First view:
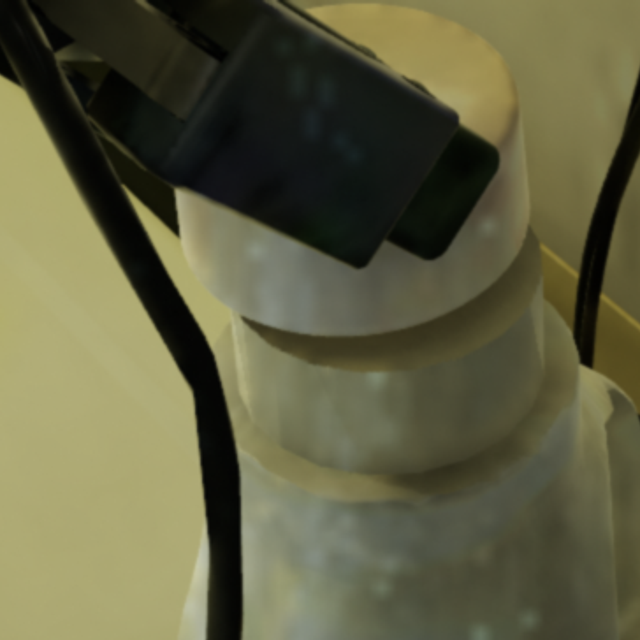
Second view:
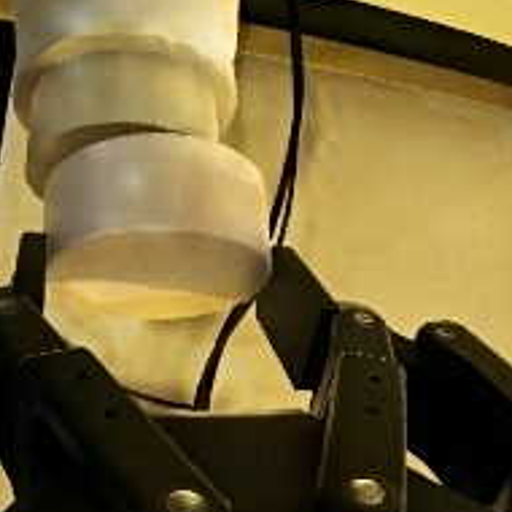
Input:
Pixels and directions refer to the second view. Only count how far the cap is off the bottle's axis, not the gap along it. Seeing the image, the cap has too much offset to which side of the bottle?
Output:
The right
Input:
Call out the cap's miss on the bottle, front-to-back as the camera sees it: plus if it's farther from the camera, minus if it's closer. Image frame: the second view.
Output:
+2.3 mm
